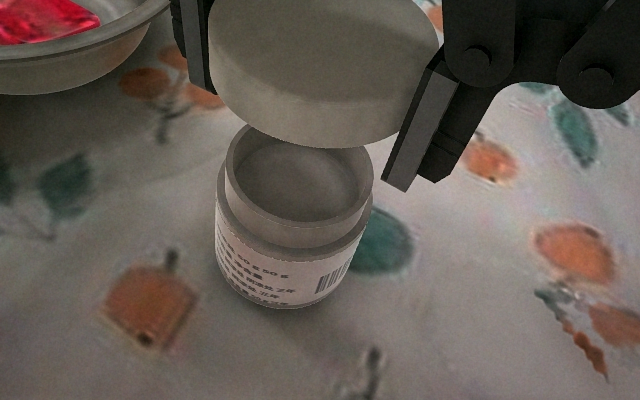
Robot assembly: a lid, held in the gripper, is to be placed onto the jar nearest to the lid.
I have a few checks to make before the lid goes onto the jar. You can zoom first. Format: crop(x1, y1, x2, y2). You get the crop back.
crop(170, 0, 560, 390)
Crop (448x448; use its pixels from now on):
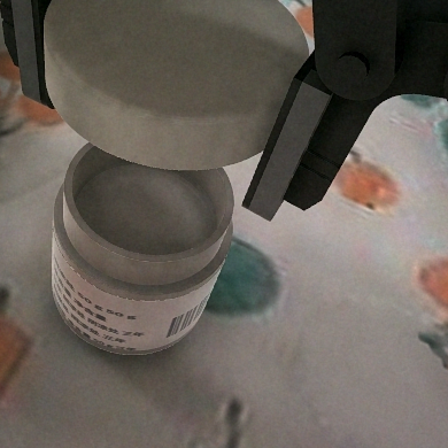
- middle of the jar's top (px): (150, 189)
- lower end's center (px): (171, 79)
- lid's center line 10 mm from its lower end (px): (178, 38)
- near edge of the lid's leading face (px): (152, 167)
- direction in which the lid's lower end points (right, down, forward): [-0.13, 0.61, 0.78]
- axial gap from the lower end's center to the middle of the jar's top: 35 mm
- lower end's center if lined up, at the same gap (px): (173, 82)
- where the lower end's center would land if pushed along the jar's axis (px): (148, 187)

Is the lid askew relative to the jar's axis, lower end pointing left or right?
right

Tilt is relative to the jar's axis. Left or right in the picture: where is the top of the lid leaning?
Left

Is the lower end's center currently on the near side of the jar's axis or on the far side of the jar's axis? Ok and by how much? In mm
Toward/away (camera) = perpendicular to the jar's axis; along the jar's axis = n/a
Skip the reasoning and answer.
0 mm
